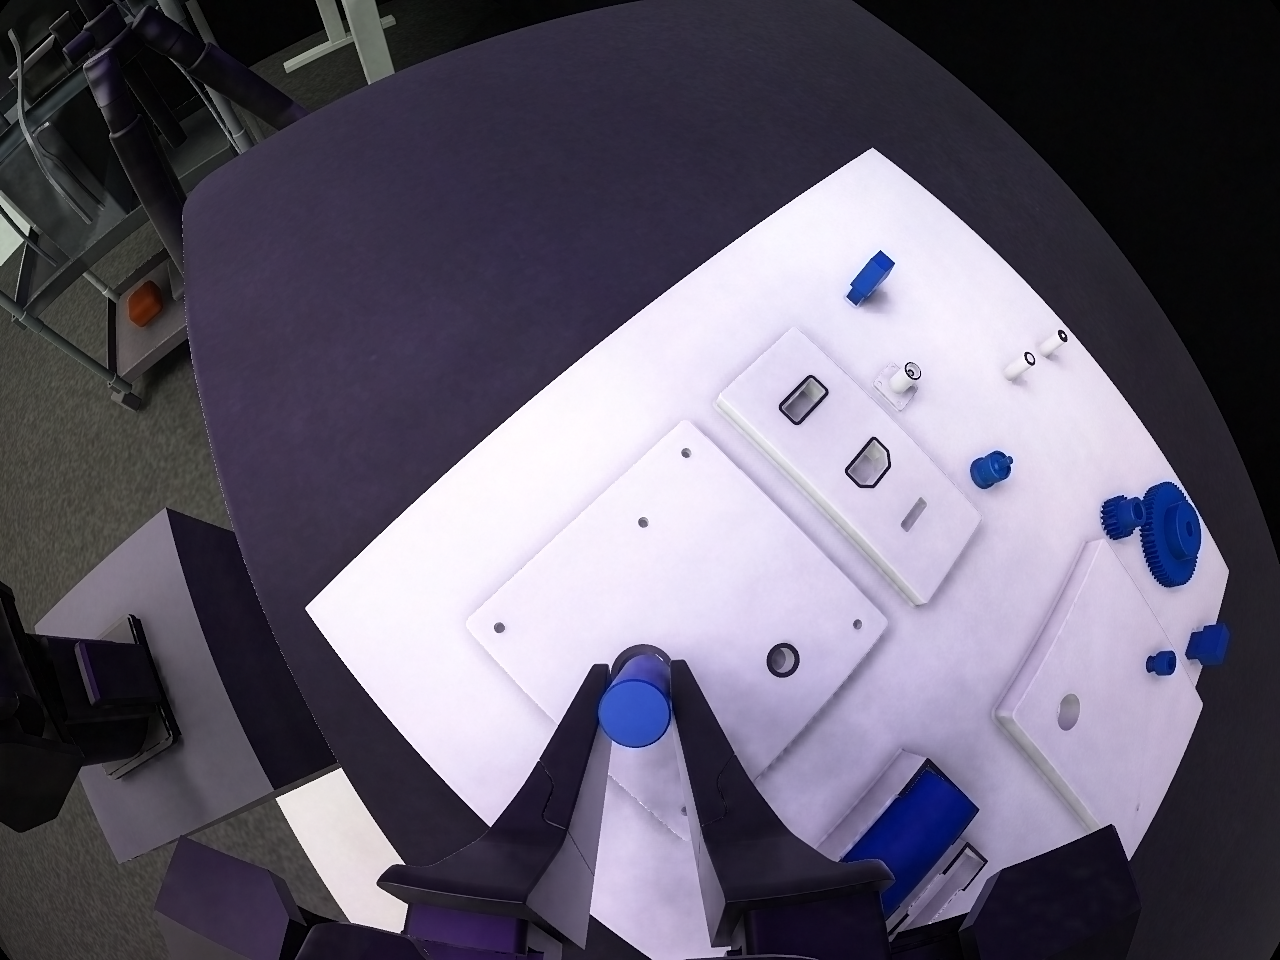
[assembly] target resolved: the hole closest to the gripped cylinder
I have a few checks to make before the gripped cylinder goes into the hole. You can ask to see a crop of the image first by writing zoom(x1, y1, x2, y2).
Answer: zoom(590, 620, 710, 740)
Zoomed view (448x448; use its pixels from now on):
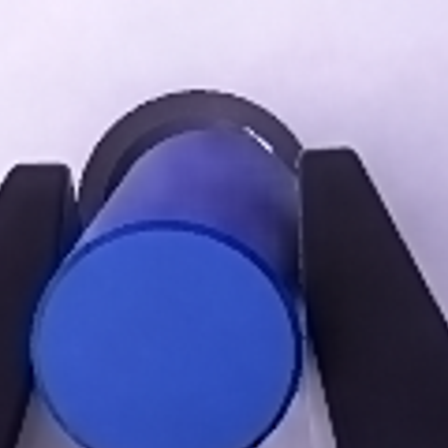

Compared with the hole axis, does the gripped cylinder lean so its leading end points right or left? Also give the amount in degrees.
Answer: right, 8°

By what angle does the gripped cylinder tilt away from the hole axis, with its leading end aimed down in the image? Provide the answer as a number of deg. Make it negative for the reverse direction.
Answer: -4

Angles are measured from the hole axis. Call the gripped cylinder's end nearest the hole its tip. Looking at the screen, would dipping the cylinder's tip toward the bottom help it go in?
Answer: Yes

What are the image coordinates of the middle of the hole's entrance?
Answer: (198, 209)

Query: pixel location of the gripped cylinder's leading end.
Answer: (210, 224)

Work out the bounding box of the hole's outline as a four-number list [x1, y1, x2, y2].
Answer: [103, 116, 293, 301]

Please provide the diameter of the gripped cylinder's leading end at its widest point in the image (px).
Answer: 195 px

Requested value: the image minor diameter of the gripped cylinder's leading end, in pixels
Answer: 188 px

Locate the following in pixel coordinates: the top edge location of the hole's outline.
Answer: (198, 115)

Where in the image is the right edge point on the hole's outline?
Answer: (294, 208)

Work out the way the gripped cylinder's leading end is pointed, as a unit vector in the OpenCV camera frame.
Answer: [0.06, 0.21, 0.98]

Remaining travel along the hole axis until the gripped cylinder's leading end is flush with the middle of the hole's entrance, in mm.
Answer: Can't tell exactly from nearly end-on: roughly 0 to 19 mm. A side view would settle it.

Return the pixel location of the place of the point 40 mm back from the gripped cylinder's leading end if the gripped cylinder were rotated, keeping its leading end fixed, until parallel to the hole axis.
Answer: (263, 280)
